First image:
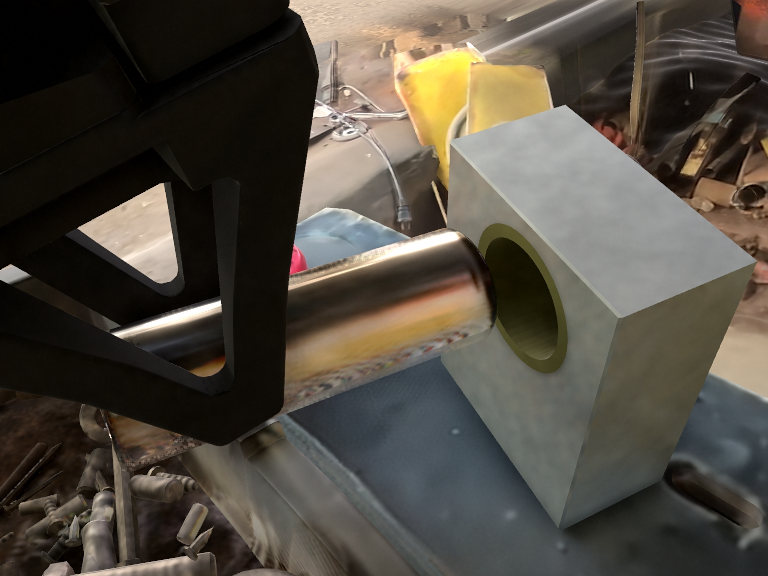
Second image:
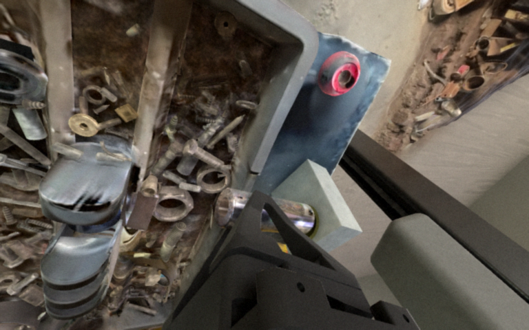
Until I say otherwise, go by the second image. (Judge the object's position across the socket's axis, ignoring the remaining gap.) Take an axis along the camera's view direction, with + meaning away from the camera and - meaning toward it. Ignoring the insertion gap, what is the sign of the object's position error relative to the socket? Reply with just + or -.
-
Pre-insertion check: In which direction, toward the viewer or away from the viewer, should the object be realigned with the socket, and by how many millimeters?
Away from the viewer, 7.7 mm
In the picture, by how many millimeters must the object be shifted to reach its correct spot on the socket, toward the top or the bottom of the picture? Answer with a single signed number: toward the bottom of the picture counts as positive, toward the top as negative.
+3.7 mm
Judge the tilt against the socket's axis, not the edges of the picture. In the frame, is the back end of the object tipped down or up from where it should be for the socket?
down
